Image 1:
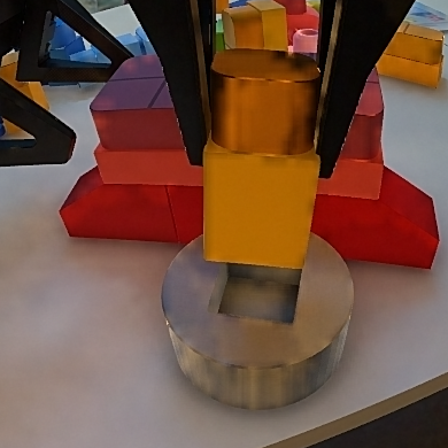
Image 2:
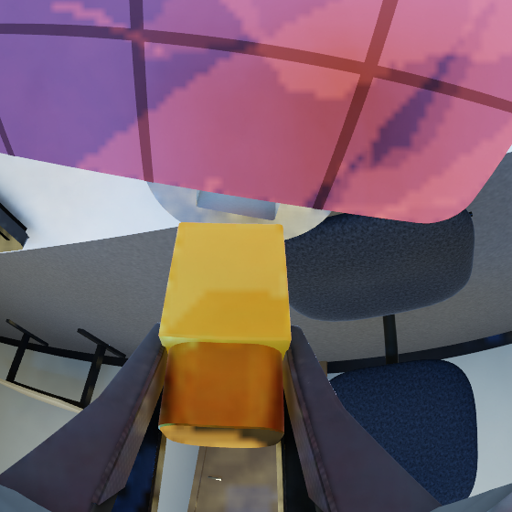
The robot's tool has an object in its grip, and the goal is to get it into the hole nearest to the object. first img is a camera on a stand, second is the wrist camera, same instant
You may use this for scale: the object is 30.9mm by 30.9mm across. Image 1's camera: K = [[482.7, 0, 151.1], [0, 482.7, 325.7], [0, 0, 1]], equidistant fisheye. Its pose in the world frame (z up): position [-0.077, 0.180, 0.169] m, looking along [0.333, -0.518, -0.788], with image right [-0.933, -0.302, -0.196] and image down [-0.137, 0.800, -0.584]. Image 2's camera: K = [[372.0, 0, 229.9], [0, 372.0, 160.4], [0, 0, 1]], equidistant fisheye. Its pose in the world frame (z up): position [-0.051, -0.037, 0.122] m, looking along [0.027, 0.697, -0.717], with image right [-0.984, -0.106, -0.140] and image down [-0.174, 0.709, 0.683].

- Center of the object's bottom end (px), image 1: [255, 234]
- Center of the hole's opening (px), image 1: [257, 284]
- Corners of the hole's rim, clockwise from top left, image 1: [225, 249], [303, 258], [293, 324], [206, 311]
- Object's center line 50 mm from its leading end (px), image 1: [264, 90]
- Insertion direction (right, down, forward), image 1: [0.20, 0.58, 0.79]
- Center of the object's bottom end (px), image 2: [231, 255]
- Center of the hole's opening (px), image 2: [240, 187]
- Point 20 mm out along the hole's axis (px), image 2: [232, 232]
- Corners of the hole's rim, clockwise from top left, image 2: [199, 148], [292, 164], [274, 220], [195, 206]
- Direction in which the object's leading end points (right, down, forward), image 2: [0.04, -0.60, 0.80]
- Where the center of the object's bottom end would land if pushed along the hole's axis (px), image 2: [241, 192]
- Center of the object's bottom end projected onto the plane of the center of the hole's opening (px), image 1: [258, 289]

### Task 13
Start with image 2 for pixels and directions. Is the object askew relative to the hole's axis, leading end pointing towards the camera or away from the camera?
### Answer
Away

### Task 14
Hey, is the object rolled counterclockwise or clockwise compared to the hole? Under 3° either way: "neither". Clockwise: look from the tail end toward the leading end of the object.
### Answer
Counterclockwise

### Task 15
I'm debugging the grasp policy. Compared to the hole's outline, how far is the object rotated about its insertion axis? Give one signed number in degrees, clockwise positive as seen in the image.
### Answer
-8°

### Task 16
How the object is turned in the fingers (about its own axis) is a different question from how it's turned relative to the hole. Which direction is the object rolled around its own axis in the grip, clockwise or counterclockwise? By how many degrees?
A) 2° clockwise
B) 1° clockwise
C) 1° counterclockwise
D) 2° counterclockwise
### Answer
D

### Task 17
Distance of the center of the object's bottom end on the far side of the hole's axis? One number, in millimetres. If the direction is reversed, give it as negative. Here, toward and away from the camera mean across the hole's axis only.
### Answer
2

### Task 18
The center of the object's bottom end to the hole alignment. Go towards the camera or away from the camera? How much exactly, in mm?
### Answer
Towards, 2 mm

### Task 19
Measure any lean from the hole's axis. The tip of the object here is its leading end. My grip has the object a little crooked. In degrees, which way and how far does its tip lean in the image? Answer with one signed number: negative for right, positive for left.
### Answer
5°

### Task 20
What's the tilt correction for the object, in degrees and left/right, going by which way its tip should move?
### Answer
5° right

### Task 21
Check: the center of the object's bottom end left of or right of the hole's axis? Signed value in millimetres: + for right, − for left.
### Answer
1

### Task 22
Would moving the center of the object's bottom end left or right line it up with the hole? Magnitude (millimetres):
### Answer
Left, 1 mm

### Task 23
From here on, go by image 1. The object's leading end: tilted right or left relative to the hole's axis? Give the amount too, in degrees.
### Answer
Left, 6°

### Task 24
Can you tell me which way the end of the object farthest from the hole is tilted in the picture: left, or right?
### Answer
Right
